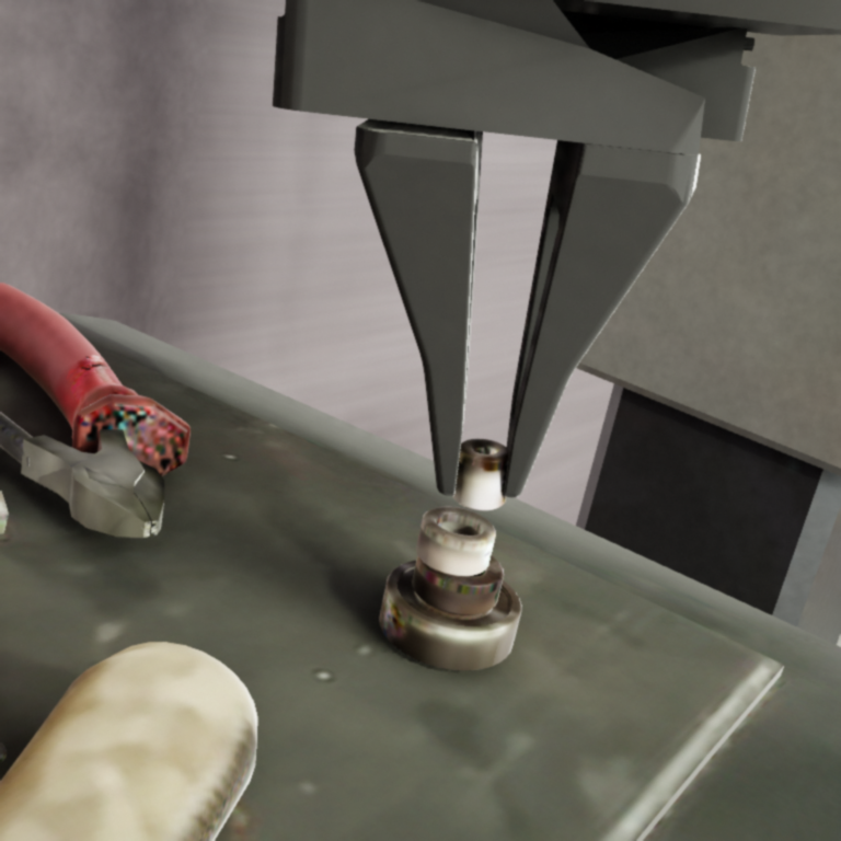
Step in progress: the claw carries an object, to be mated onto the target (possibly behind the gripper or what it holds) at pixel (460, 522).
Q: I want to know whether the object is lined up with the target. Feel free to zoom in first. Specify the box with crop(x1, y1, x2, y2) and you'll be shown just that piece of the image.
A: crop(370, 440, 530, 600)
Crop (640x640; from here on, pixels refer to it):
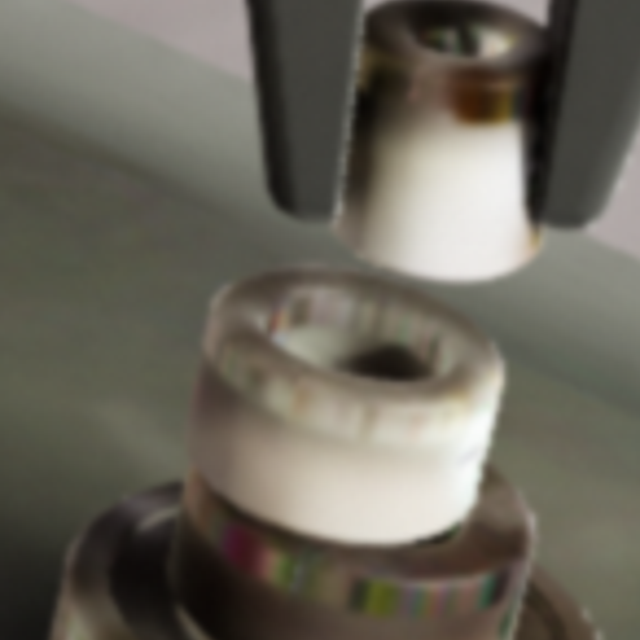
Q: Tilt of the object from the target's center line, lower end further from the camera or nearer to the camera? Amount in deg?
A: further, 1°
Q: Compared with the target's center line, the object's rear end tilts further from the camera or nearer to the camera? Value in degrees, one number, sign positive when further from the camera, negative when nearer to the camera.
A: -1
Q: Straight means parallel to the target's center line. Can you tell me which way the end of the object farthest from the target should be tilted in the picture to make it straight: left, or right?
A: Right
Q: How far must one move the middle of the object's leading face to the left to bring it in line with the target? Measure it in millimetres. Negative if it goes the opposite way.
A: +2.6
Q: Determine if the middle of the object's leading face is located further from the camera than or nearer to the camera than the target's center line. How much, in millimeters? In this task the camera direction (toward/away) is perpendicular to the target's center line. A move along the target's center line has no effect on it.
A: nearer, 1.3 mm
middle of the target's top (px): (360, 327)
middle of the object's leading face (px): (432, 240)
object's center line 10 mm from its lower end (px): (456, 65)
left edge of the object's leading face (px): (323, 223)
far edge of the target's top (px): (375, 265)
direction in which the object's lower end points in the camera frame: [-0.10, 0.92, 0.37]
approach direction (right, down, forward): [-0.19, 0.91, 0.36]
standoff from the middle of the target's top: 6.4 mm
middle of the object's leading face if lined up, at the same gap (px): (385, 218)
